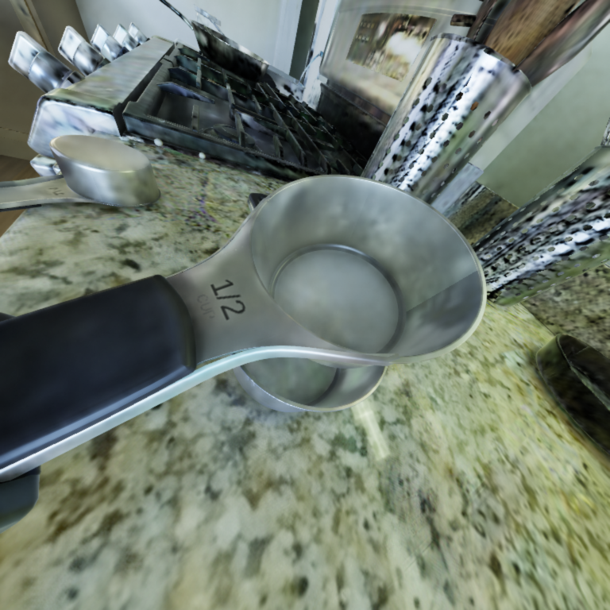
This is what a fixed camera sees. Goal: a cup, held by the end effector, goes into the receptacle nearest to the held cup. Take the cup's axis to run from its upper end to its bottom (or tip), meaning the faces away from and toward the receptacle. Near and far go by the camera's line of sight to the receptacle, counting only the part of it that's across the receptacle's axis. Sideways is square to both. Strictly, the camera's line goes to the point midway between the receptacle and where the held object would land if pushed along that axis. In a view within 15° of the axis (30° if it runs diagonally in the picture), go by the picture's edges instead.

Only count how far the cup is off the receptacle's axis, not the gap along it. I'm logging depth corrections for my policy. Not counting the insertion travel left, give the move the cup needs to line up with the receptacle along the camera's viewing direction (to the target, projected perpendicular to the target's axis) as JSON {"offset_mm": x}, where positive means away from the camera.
{"offset_mm": -5.2}
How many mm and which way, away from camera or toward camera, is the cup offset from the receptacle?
5.2 mm away from the camera.
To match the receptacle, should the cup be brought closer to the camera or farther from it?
Closer
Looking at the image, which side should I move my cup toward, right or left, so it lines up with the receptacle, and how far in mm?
Left, 3.7 mm
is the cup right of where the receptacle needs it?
yes
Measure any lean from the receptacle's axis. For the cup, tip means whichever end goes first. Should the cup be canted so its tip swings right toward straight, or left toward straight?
Left
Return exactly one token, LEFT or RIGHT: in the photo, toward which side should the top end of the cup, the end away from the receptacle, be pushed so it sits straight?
RIGHT
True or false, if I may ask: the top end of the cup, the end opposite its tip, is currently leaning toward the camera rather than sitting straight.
True
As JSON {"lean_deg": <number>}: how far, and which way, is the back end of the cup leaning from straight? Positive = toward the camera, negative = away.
{"lean_deg": 15}
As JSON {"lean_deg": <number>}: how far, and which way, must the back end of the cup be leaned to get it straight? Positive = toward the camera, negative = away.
{"lean_deg": -15}
